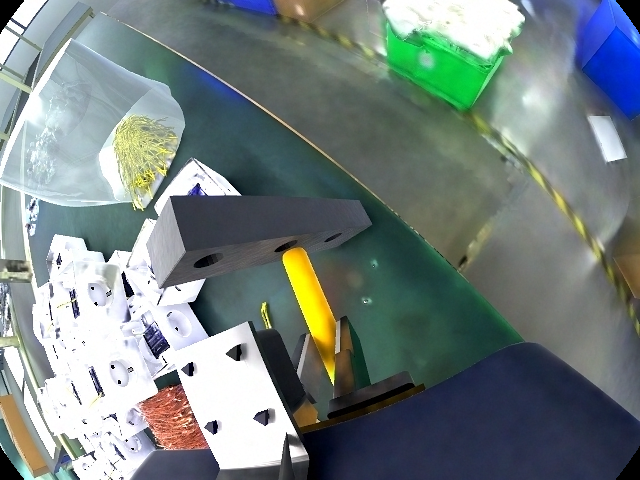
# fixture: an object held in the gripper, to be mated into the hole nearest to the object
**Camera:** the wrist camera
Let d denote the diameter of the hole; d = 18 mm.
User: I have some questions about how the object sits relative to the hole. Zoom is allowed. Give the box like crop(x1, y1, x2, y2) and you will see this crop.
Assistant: crop(230, 210, 380, 360)
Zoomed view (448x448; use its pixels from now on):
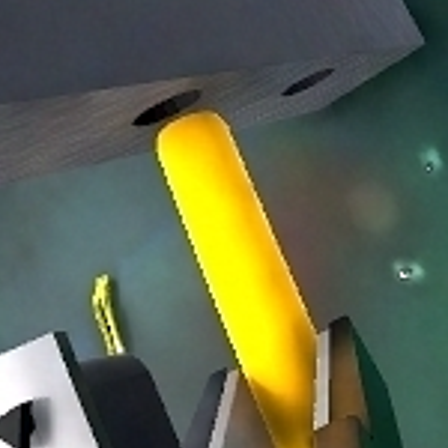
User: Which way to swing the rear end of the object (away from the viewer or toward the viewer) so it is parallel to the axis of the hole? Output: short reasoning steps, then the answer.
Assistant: If it were straight, the object would be seen about 79° from end-on
It's seen about 68° from end-on
Its rear end leans 79 - 68 = 11° toward the viewer, so its leading end points away from the viewer
Answer: away
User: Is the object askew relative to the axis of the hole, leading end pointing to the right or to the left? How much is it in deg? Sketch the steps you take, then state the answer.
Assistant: Leading end at (188, 128)
50 mm back along its center line: (271, 330)
If it were straight, that would be at (284, 325)
The difference has a component of 14.4 px to the left
At about 4.58 px/mm, that's 14.4 / 4.58 = 3.1 mm
Its rear end leans asin(3.1 / 50) = 4° that way, so its leading end points to the right
Answer: 4° right
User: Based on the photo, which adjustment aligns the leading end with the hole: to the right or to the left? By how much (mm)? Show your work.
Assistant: Leading end at (188, 128), hole at (167, 108)
Gap along the axis ≈ 6.4 mm
Pushed straight in, it lands at (176, 104)
Its miss has a component of 9.9 px to the right
Scale that way ≈ 4.3 px/mm
Offset = 9.9 / 4.3 = 2.3 mm
Answer: 2.3 mm left
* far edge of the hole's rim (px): (171, 116)
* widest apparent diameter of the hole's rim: 77 px
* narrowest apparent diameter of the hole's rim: 17 px
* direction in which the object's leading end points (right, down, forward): [-0.38, -0.84, 0.39]
